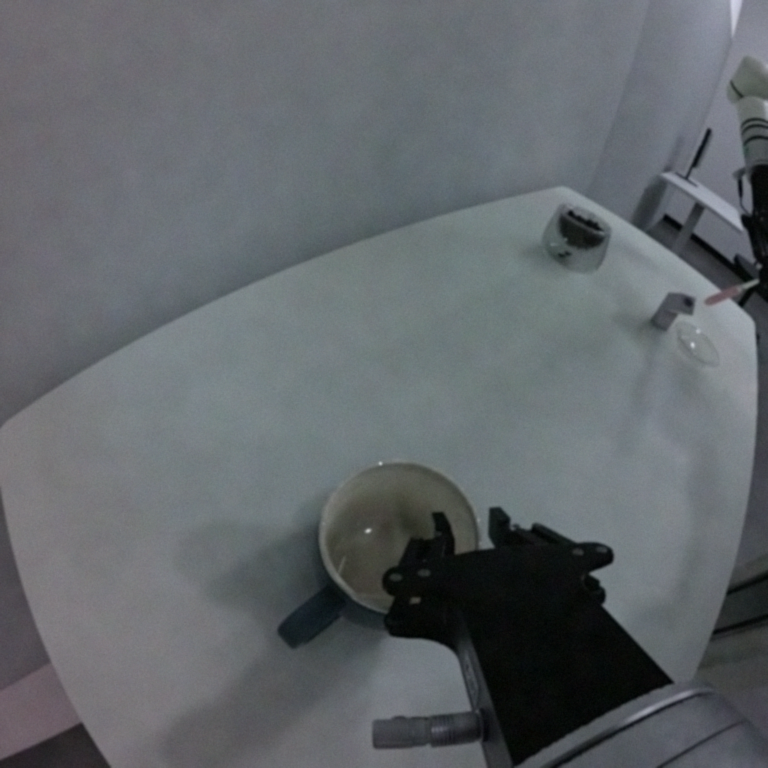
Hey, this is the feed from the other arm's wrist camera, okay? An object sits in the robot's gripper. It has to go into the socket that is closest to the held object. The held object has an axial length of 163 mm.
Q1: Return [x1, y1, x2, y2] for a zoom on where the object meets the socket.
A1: [650, 240, 750, 340]
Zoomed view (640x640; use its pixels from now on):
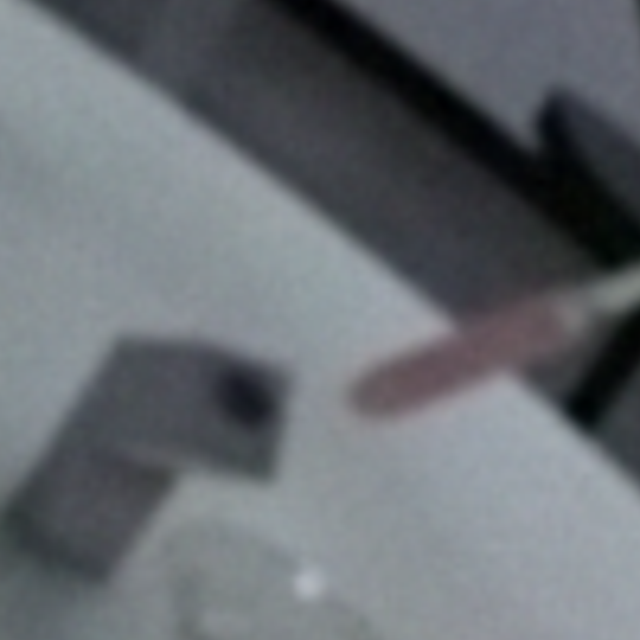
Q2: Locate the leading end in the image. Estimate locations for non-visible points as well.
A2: (356, 405)
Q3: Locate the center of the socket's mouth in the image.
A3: (244, 399)
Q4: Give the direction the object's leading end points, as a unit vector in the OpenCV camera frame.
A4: [0.02, 0.09, 1.00]
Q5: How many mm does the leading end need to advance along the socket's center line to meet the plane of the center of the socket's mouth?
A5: Hard to tell from this far: about 0 to 47 mm. A closer look would help.
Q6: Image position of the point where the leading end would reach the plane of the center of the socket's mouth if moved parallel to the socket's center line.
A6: (269, 397)
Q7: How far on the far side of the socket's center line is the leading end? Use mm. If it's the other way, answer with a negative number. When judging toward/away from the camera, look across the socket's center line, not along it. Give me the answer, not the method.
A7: 7.0
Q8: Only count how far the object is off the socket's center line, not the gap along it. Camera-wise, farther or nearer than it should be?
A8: Farther
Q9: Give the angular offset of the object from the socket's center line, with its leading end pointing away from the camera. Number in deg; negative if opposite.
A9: -12
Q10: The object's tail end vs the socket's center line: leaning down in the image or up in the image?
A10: Up
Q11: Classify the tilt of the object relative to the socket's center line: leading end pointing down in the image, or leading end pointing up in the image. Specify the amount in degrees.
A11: Down, 18 degrees
